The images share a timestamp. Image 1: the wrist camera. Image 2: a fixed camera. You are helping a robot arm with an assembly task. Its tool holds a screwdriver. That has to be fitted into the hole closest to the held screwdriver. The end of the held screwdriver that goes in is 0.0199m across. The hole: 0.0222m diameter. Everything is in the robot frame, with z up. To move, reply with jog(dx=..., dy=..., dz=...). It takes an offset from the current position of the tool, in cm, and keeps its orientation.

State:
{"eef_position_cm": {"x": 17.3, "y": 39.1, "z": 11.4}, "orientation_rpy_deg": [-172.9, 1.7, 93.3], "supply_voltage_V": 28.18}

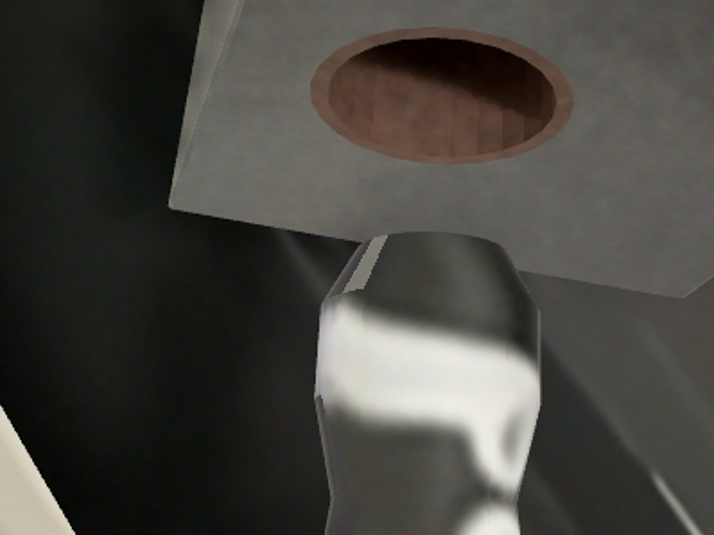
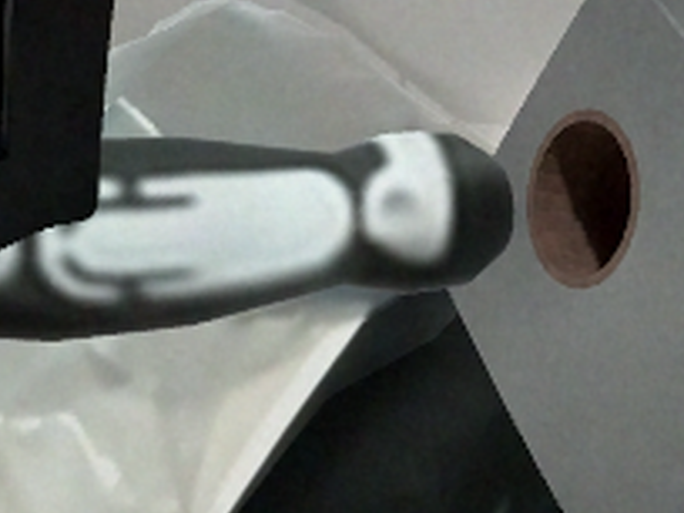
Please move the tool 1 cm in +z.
jog(dx=0.0, dy=0.0, dz=1.0)
